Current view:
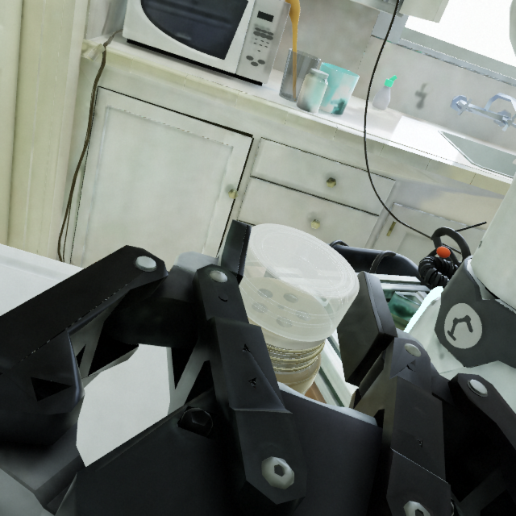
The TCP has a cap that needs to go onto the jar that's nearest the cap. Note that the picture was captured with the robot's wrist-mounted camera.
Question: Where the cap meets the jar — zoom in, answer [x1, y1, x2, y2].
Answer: [140, 200, 350, 410]
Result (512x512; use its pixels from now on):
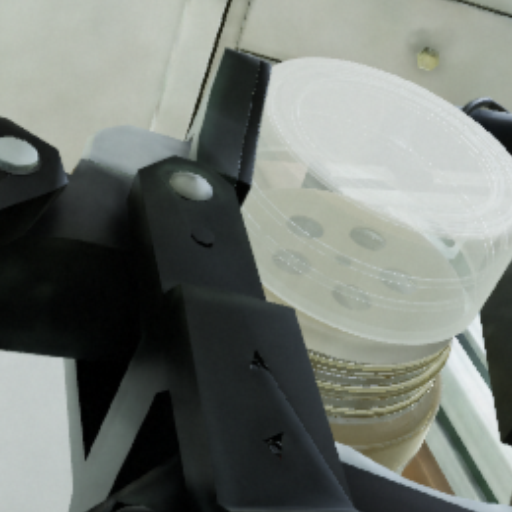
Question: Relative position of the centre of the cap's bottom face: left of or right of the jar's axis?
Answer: left
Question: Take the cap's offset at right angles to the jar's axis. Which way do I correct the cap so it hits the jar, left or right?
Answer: right
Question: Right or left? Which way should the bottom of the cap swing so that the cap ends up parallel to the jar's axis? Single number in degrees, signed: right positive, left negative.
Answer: 6
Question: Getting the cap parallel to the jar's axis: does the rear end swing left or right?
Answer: left
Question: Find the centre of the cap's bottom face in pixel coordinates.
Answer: (346, 238)
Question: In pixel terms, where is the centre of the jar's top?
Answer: (343, 259)
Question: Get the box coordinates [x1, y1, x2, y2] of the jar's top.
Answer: [218, 184, 466, 347]
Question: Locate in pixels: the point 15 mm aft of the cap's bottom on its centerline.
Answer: (389, 158)
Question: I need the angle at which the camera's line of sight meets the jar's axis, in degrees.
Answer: 58°
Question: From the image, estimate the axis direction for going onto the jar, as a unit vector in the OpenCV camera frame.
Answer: [-0.28, 0.84, 0.46]
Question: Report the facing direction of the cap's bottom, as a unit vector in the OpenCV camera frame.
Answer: [-0.38, 0.79, 0.48]
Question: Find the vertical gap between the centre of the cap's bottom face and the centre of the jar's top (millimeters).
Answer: 4.6 mm
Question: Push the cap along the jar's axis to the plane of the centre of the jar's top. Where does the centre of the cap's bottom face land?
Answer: (337, 262)
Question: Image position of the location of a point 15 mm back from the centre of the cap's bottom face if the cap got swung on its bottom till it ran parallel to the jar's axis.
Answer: (379, 153)
